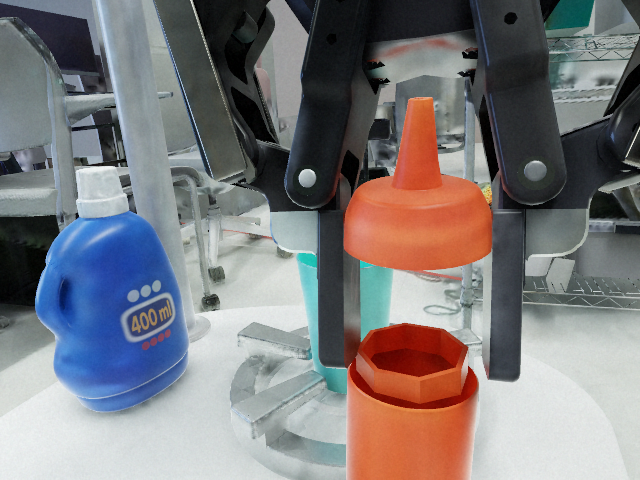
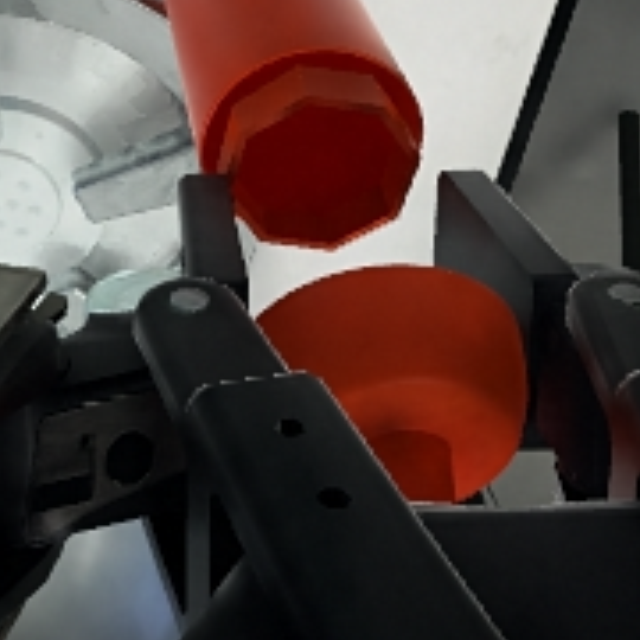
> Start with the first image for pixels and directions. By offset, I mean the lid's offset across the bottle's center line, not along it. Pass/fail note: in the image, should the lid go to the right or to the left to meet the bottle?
To the left
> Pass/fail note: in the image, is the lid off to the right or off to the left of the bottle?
Off to the right
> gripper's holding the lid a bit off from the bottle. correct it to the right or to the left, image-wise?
to the left
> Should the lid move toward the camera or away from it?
away
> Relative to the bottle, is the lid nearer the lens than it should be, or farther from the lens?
Nearer
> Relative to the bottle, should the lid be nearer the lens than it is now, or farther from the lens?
Farther
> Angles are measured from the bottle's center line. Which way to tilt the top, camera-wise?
Away from the camera.
